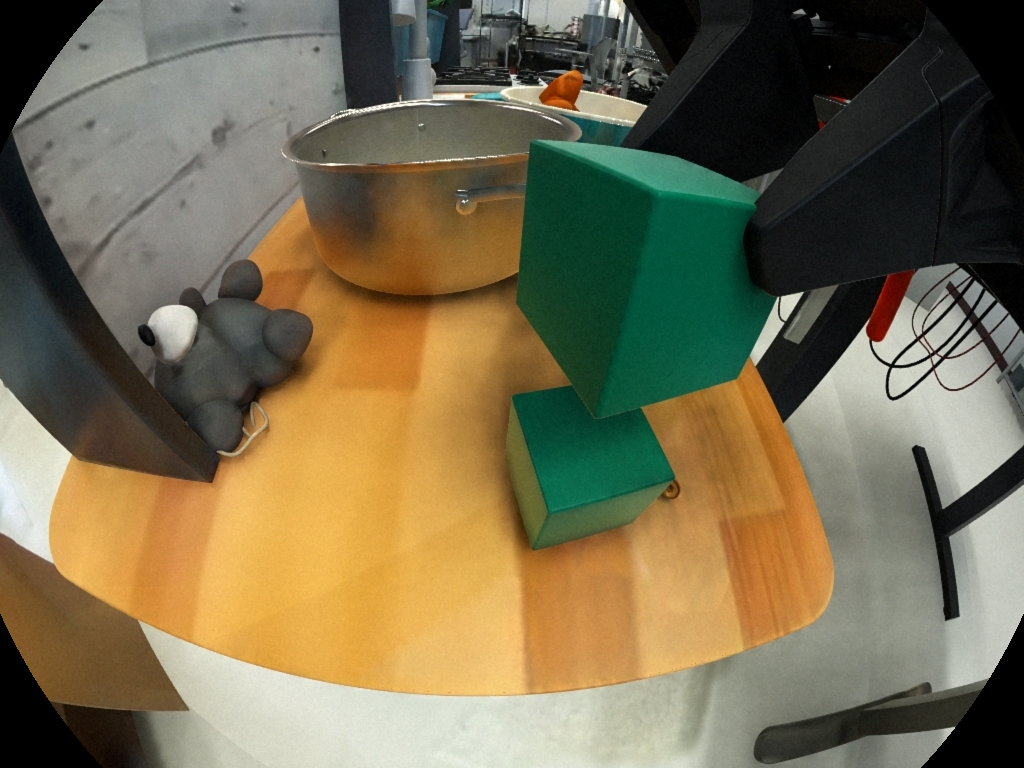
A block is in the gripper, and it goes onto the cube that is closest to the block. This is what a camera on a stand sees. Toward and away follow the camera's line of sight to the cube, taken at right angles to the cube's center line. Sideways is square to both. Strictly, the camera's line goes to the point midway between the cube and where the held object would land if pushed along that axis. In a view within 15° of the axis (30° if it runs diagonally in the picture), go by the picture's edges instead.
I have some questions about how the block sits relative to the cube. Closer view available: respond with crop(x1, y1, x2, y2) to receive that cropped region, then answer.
crop(380, 50, 930, 600)
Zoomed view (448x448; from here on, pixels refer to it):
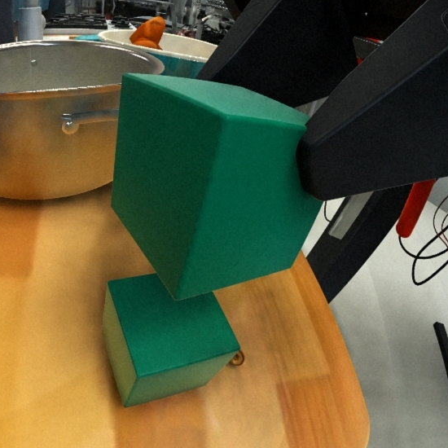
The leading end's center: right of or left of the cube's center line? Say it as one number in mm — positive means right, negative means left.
-1.3
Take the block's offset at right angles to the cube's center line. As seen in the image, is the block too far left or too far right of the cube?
Too far left
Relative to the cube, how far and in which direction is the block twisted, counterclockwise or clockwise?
It's twisted 6° counterclockwise.
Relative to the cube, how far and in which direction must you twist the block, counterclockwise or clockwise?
Twist it 6° clockwise.
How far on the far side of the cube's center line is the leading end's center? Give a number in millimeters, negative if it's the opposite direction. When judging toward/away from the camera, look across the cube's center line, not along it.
1.9
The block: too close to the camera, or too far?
Too far
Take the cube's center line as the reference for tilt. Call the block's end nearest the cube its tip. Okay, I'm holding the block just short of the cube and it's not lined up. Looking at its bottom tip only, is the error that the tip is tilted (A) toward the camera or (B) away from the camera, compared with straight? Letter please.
A
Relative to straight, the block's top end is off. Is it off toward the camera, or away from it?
away
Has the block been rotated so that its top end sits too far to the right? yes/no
no
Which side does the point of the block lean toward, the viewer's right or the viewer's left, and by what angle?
The viewer's right, 4°
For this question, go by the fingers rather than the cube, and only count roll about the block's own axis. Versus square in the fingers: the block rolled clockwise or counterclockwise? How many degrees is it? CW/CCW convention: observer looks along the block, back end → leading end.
Counterclockwise, 5°
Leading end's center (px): x=200, y=236
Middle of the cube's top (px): x=174, y=313
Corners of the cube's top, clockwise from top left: x=106, y=279, x=200, y=264, x=242, y=348, x=137, y=378
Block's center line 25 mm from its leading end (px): x=231, y=118
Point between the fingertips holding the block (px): x=247, y=147
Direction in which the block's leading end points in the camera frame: [-0.07, 0.73, 0.68]
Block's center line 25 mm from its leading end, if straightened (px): x=238, y=125
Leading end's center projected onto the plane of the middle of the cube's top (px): x=171, y=306
